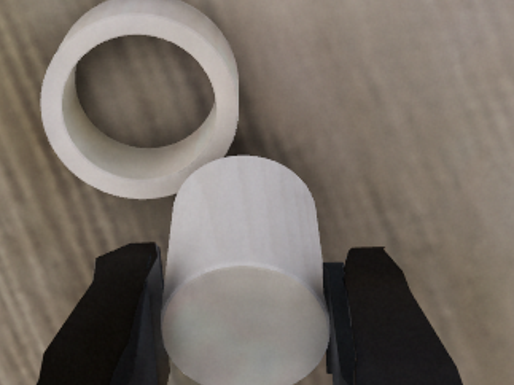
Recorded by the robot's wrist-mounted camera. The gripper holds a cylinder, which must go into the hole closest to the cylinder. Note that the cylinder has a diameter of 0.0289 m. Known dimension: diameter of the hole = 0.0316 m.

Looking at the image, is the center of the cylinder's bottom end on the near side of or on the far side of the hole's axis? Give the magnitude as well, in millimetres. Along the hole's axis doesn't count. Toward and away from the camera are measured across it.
17.6 mm to the far side
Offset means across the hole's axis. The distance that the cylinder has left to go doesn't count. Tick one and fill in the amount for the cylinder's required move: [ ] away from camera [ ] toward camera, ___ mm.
Toward camera, 17.6 mm
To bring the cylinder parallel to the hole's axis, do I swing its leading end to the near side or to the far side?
Far side
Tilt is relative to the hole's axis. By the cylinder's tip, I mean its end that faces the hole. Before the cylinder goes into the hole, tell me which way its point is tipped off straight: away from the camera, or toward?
Toward
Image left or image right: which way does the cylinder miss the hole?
Image right
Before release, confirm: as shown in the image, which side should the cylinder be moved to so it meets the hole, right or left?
Left
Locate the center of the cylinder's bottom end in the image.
[244, 215]
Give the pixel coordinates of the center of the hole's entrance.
[138, 109]
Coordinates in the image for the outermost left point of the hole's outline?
[61, 100]
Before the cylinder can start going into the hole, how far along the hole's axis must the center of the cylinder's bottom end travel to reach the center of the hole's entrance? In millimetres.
5.9 mm
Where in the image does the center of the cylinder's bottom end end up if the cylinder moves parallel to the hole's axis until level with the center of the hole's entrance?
[244, 200]
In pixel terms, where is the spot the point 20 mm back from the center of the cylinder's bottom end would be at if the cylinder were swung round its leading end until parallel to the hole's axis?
[245, 276]
